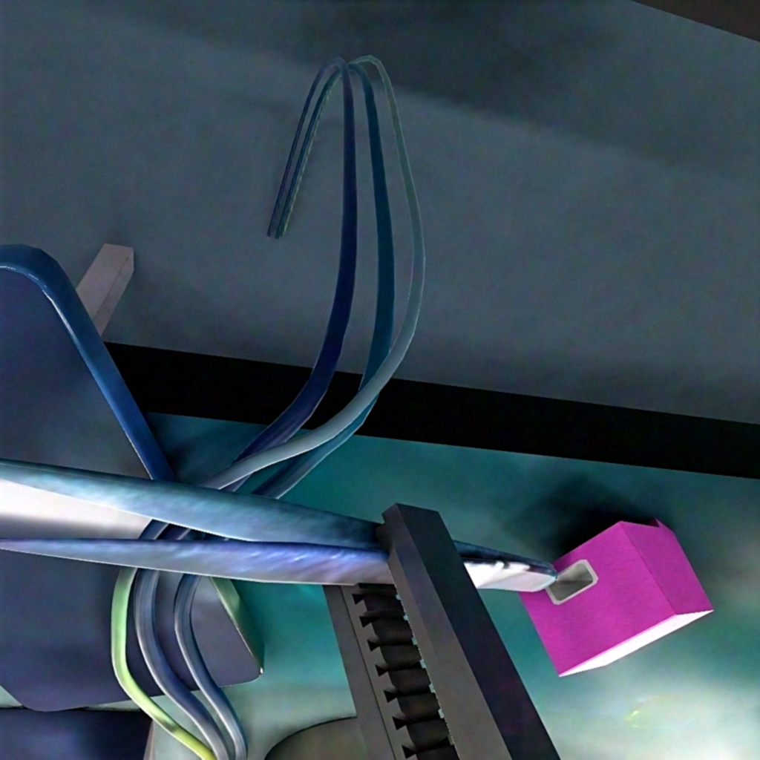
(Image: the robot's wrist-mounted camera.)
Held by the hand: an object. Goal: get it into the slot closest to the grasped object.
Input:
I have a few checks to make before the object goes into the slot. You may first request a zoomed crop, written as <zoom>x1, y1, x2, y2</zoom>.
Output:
<zoom>450, 480, 630, 660</zoom>
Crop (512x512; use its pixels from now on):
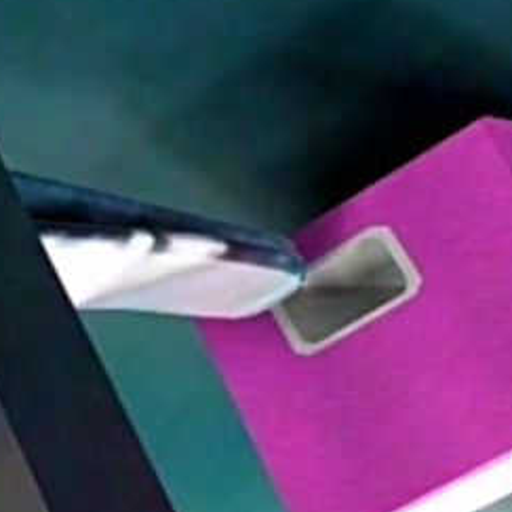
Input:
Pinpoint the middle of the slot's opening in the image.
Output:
(341, 290)
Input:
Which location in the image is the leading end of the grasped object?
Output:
(274, 282)
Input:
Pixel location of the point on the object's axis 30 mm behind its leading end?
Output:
(85, 256)
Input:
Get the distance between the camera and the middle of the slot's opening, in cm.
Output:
17.3 cm
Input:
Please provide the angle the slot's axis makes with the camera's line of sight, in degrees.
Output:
25 degrees
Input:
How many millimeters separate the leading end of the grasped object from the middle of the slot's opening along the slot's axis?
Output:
3.9 mm
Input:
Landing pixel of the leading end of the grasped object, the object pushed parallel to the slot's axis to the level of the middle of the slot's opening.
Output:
(295, 282)
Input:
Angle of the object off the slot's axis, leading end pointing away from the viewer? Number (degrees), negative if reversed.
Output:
-1
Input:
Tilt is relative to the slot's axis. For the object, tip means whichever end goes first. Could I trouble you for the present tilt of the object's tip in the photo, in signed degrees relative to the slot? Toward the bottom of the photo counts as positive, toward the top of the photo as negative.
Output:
+4°
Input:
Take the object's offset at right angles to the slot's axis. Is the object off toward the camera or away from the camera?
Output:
away from the camera
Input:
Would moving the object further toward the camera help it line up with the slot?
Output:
Yes
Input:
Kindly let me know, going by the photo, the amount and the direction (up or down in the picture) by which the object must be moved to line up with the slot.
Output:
Down, 0.7 mm
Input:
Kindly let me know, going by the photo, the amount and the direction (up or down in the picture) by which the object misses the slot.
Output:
Up, 0.7 mm
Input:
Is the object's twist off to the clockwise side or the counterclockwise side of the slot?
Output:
counterclockwise
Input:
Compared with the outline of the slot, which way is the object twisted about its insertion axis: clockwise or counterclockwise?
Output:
It's twisted counterclockwise.
